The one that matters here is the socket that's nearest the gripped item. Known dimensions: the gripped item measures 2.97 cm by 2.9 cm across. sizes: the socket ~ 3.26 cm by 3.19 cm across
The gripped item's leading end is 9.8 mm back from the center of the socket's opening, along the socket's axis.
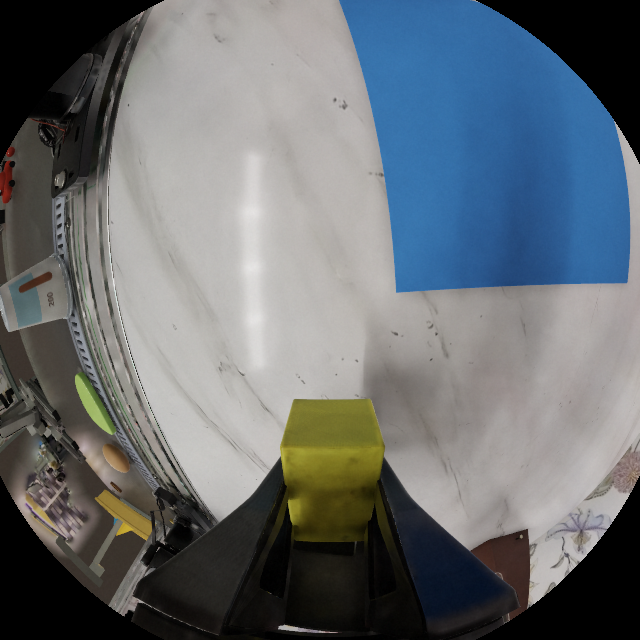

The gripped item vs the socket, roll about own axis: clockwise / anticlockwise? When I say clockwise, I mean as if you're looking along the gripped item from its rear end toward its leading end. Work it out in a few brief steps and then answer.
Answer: Across its leading end, its midline runs from (297, 515) to (363, 516)
Matched to the socket, that would run from (298, 512) to (363, 519)
So it's rolled about 7° anticlockwise
Answer: anticlockwise

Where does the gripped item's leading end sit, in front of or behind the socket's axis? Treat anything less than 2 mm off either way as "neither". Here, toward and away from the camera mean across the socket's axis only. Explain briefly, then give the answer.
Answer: Leading end at (330, 517), socket at (324, 524)
Gap along the axis ≈ 9.8 mm
Pushed straight in, it lands at (330, 524)
Its miss has a component of 0.3 px away from the viewer
Scale that way ≈ 1.73 px/mm
Offset = 0.3 / 1.73 = 0.2 mm
Answer: neither

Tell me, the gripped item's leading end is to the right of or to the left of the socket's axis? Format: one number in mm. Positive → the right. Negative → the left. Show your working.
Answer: Leading end at (330, 517), socket at (324, 524)
Gap along the axis ≈ 9.8 mm
Pushed straight in, it lands at (330, 524)
Its miss has a component of 6.1 px to the right
Scale that way ≈ 2.09 px/mm
Offset = 6.1 / 2.09 = 2.9 mm
Answer: 2.9

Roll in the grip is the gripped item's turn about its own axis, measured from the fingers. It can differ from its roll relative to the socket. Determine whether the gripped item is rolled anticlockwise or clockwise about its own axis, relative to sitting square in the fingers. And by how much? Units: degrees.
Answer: anticlockwise, 1 degree

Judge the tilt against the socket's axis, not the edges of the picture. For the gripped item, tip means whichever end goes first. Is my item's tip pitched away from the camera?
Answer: No.

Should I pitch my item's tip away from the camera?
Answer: Yes.

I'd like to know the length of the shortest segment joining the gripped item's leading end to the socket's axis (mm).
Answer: 2.9 mm
